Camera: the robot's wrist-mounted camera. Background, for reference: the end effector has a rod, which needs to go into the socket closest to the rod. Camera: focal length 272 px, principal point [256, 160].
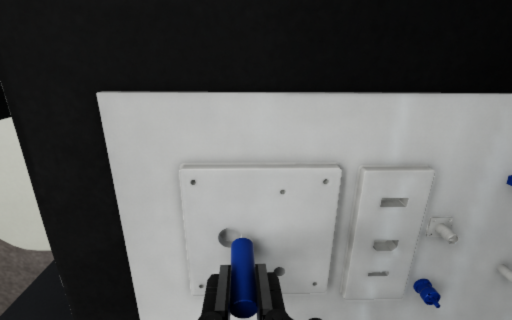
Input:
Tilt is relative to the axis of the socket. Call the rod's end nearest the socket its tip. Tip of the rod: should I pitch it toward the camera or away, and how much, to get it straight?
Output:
Away, 6°

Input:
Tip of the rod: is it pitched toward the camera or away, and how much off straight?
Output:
Toward, 6°

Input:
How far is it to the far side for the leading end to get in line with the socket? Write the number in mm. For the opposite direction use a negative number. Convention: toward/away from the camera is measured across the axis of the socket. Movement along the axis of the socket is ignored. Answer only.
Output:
-2.1

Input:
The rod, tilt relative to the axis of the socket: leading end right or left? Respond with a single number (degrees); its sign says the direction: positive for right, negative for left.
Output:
-2

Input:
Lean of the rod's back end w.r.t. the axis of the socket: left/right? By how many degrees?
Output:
right, 2 degrees
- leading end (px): [242, 245]
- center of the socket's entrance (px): [230, 238]
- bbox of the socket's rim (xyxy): [218, 228, 241, 247]
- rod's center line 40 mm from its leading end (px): [243, 295]
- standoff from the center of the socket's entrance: 5.6 mm
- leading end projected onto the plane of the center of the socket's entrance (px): [242, 240]
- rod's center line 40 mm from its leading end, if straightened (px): [241, 290]
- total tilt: 7 degrees
